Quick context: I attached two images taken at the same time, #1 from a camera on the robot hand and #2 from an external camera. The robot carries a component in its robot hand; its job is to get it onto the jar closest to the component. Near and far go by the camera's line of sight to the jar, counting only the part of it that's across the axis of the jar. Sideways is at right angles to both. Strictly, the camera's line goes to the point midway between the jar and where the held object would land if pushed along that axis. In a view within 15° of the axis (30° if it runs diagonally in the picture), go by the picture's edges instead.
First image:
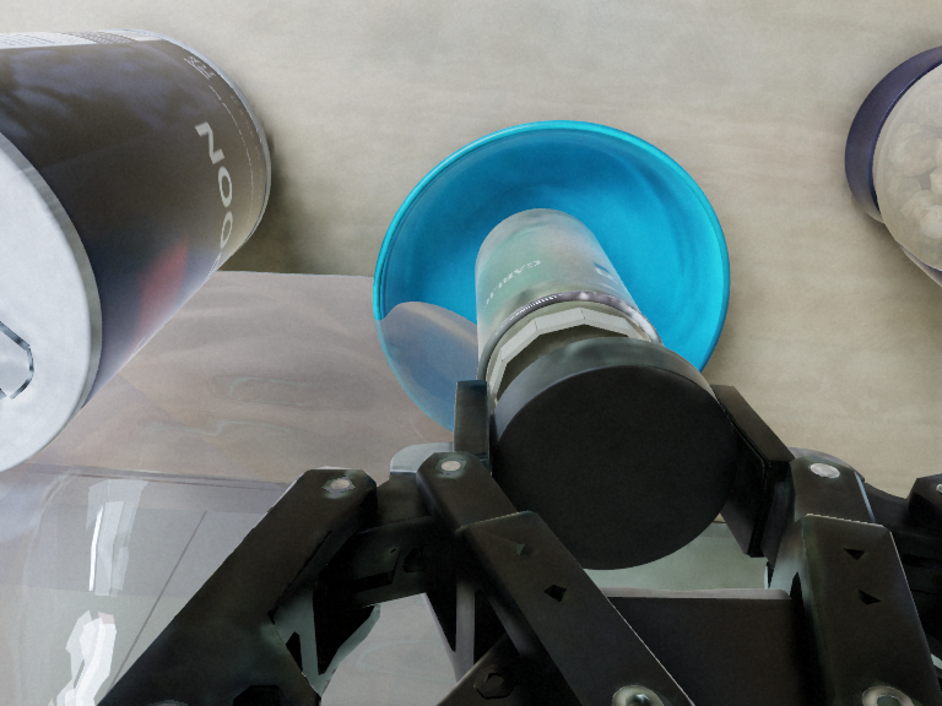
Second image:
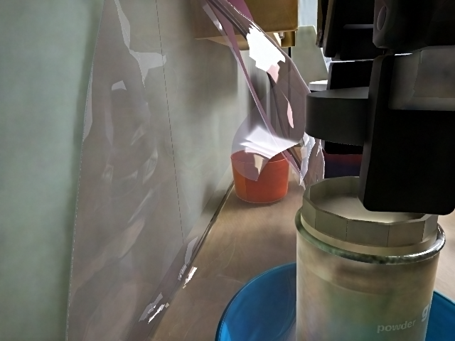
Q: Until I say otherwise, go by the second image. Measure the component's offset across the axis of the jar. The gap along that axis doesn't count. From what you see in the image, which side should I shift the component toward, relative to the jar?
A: The left
